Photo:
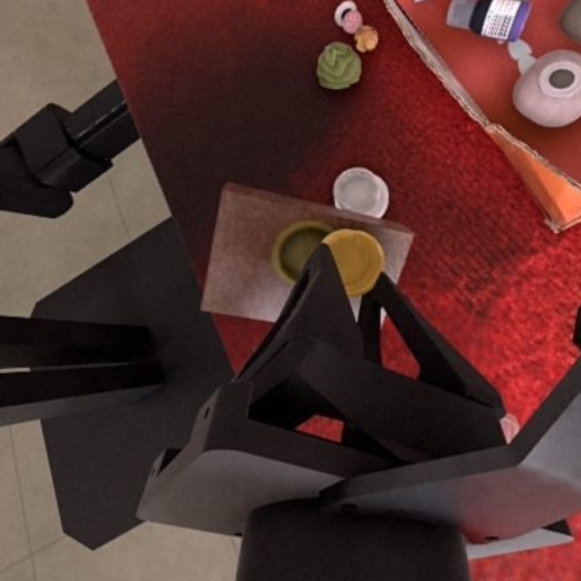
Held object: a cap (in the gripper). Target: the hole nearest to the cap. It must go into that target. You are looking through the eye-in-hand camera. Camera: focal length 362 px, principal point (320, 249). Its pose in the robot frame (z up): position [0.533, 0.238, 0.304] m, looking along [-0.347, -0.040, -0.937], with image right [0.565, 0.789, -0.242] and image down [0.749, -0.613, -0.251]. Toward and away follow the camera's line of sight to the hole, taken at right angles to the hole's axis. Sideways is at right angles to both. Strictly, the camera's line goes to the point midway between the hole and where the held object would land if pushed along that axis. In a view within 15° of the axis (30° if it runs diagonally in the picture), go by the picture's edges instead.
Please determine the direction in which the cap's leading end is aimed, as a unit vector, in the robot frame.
[-0.61, -0.12, -0.78]
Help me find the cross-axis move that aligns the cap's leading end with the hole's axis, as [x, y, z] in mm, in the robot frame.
[-6.4, -14.5, 4.2]
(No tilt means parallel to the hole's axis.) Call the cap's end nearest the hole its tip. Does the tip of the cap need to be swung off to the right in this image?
Yes.
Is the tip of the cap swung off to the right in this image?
No.
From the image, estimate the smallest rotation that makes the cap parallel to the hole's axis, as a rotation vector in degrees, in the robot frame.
[8, 2, -7]
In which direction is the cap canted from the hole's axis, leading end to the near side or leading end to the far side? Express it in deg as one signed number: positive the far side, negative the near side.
+5
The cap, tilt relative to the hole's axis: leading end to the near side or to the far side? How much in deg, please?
Far side, 5 degrees
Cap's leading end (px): (343, 258)
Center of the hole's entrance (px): (308, 256)
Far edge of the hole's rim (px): (319, 281)
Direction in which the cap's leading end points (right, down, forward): [-0.25, -0.19, 0.95]
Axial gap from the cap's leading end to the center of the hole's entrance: 13 mm
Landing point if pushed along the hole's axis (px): (339, 250)
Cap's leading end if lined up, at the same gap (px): (311, 265)
